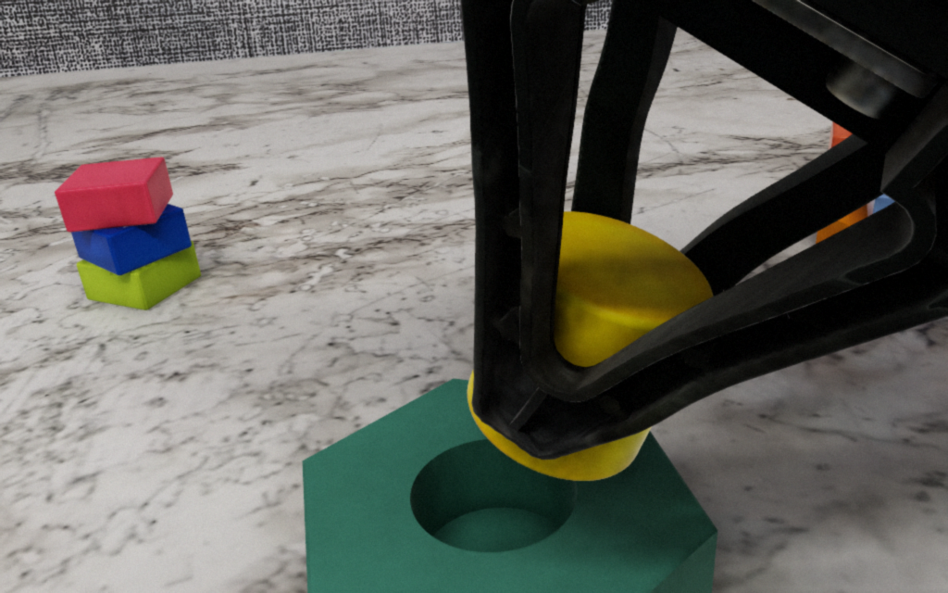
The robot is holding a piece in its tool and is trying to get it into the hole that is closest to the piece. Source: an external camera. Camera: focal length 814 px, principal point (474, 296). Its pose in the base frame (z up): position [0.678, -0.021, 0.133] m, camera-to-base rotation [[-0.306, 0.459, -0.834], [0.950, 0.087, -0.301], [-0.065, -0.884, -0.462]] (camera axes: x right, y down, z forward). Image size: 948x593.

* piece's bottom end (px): (552, 415)
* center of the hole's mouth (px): (493, 490)
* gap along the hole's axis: 2.3 cm
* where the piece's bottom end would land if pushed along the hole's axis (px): (554, 519)
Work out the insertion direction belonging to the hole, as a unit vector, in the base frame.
[0.00, 0.00, -1.00]
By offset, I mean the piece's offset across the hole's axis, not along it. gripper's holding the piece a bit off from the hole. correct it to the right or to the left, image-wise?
to the left
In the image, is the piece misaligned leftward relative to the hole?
No
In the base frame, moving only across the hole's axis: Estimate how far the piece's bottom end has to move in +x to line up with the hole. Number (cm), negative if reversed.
-0.5
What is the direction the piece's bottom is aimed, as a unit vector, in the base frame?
[0.01, -0.34, -0.94]
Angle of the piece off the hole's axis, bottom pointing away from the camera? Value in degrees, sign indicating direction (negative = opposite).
6
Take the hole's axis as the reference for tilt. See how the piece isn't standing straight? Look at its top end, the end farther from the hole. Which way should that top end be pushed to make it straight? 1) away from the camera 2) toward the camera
1
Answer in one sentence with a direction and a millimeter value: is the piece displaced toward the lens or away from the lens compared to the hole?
It is displaced 8 mm toward the lens.
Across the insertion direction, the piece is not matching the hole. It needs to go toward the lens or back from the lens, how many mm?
Back from the lens, 8 mm.
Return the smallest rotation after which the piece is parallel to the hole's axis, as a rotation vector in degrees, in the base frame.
[20, 0, 0]
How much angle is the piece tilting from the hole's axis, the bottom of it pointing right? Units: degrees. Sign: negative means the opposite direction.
-19
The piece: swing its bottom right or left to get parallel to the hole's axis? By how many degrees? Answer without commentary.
right, 19°
